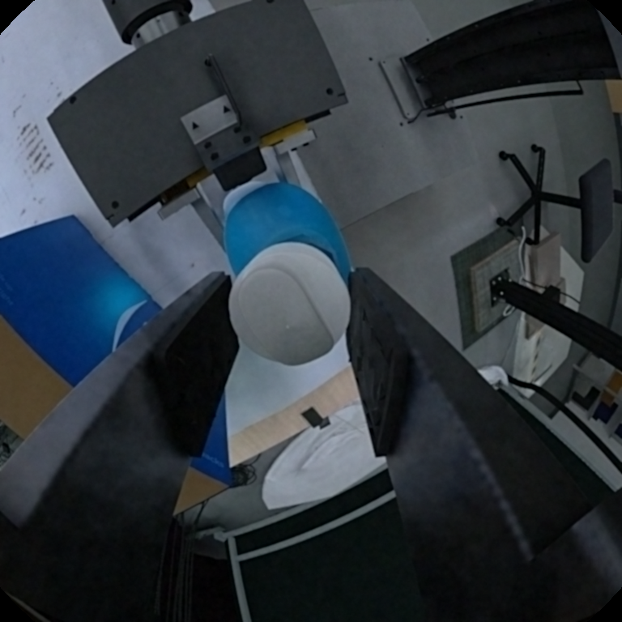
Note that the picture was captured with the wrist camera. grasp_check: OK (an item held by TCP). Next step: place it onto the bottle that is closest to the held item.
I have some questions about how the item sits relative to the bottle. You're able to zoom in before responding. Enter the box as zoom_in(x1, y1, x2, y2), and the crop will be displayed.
zoom_in(220, 230, 410, 420)
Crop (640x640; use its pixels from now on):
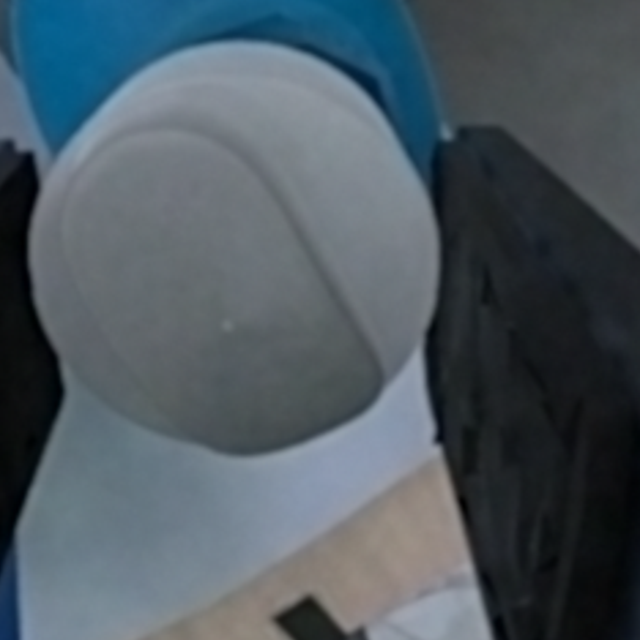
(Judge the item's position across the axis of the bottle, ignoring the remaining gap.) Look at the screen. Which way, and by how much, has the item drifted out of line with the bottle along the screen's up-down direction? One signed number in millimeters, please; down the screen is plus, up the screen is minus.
+0.9 mm
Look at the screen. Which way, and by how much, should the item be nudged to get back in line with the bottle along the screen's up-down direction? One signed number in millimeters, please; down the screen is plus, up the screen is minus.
-0.9 mm
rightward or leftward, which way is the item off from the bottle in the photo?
leftward
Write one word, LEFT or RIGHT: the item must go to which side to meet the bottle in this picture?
RIGHT
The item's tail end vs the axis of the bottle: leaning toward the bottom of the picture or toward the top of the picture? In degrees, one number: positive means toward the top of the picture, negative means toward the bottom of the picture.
1
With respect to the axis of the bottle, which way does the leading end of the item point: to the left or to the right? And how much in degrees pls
right, 15 deg
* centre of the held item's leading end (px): (240, 210)
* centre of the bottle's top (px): (295, 152)
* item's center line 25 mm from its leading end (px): (226, 328)
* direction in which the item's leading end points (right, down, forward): [-0.02, -0.39, 0.92]
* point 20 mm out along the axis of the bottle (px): (356, 215)
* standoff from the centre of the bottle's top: 13.5 mm
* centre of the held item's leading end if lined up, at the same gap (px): (334, 191)
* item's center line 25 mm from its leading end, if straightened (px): (319, 330)
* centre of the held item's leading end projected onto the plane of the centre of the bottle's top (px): (212, 167)
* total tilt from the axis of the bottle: 15 deg
